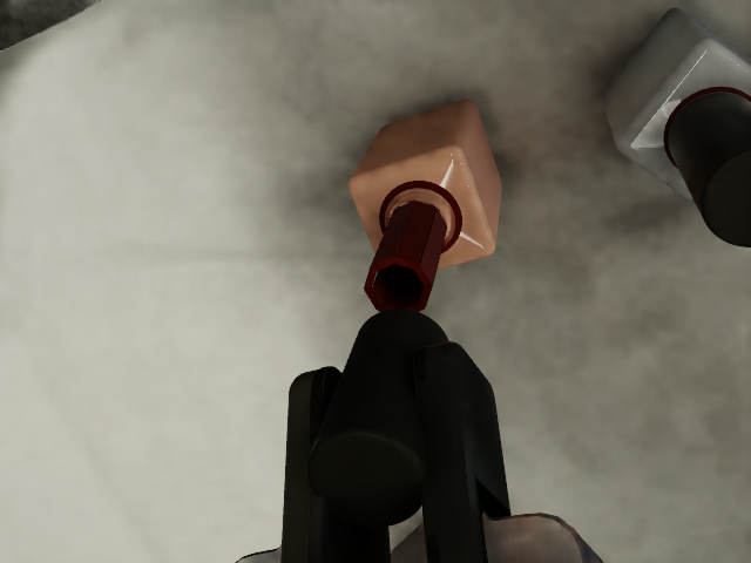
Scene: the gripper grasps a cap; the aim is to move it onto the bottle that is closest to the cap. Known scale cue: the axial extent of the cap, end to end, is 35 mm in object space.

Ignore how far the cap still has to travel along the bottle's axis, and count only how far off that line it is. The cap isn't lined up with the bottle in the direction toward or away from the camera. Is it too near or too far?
Too far
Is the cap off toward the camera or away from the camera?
away from the camera
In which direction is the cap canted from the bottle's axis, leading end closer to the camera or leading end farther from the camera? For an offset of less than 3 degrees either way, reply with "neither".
neither
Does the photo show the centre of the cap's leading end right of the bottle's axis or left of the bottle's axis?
right
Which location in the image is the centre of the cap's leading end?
(403, 350)
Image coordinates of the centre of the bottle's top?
(397, 287)
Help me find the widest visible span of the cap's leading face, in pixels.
97
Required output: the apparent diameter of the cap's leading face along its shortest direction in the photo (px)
81
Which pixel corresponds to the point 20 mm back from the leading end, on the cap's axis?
(383, 418)
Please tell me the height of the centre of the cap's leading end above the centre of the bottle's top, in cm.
1.05
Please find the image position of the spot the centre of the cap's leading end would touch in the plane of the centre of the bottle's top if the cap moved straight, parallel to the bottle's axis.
(411, 320)
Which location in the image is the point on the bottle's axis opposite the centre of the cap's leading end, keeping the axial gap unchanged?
(388, 315)
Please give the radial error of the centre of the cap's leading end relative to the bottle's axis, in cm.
0.72
